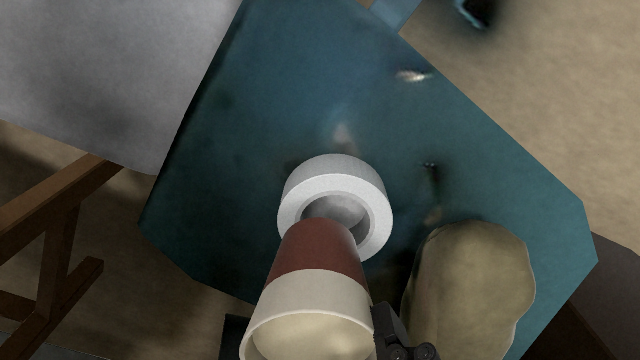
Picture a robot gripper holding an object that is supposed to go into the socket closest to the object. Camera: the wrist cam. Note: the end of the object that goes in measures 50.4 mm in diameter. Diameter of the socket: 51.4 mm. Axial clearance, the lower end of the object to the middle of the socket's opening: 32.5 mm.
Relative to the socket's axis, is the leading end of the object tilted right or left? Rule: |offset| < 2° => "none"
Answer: none

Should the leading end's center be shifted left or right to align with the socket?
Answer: Right

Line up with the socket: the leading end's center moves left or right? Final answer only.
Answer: Right

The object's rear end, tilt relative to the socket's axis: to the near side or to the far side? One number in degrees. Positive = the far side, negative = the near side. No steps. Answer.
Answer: -0.7

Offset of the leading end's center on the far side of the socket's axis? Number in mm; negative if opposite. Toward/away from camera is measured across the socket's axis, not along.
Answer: -9.1

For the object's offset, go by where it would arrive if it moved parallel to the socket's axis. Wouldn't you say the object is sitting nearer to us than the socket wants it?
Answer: Yes

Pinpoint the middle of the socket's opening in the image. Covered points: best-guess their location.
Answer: (334, 225)

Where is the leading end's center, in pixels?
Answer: (318, 244)

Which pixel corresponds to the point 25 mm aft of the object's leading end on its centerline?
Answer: (317, 274)

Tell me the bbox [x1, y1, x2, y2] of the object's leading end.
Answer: [283, 215, 353, 270]

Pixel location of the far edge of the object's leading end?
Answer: (318, 271)

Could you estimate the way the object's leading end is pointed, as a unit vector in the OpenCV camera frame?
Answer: [0.03, -0.47, 0.88]

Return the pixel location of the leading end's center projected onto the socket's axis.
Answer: (335, 256)

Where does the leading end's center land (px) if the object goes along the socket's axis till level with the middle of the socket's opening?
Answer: (319, 214)

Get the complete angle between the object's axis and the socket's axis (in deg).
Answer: 0.7°
